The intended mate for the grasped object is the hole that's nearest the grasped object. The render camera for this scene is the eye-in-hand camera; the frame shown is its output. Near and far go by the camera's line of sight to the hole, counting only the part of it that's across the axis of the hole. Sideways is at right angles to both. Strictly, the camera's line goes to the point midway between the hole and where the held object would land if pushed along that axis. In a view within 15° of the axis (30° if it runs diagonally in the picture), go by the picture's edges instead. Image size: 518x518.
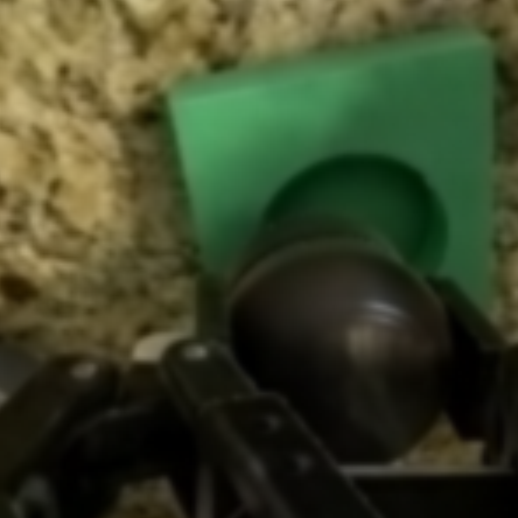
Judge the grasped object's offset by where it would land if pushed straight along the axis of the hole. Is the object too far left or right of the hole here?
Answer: left
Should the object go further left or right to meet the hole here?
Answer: right
